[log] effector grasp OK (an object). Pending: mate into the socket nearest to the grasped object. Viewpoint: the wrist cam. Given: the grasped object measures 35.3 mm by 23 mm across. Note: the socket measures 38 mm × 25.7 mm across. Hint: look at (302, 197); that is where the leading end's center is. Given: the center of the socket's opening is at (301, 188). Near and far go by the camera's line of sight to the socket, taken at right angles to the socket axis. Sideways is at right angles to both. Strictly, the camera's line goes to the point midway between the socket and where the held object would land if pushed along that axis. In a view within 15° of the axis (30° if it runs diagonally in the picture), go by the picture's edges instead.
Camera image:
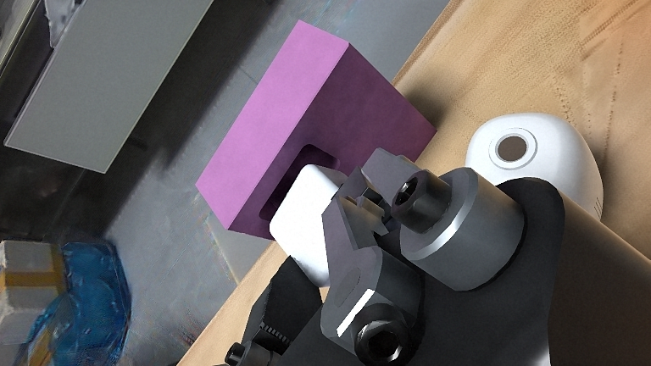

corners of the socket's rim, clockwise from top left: (306, 141), (342, 161), (296, 229), (255, 217)
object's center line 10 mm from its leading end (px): (315, 211)
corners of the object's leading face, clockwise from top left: (303, 161), (337, 170), (301, 227), (265, 224)
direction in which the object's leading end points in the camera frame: [-0.58, -0.56, 0.60]
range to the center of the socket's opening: 16.6 cm
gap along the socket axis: 3.5 mm
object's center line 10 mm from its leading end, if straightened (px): (315, 210)
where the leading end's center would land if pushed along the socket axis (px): (297, 192)
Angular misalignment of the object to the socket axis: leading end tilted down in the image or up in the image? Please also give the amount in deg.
1° up
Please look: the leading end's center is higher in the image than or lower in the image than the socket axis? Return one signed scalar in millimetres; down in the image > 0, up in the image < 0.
2.3
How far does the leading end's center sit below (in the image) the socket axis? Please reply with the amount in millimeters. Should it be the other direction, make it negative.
2.3
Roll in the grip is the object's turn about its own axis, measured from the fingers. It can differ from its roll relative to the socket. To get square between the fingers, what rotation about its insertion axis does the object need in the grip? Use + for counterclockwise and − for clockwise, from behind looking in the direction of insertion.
-7°
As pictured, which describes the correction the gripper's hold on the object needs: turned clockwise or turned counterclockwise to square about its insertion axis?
It needs to be turned clockwise.
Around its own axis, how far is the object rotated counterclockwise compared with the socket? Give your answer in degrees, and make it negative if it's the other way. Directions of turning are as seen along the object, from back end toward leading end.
8
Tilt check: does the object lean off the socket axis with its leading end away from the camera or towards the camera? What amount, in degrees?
4° towards
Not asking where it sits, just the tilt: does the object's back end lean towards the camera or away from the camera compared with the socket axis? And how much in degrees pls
4° away
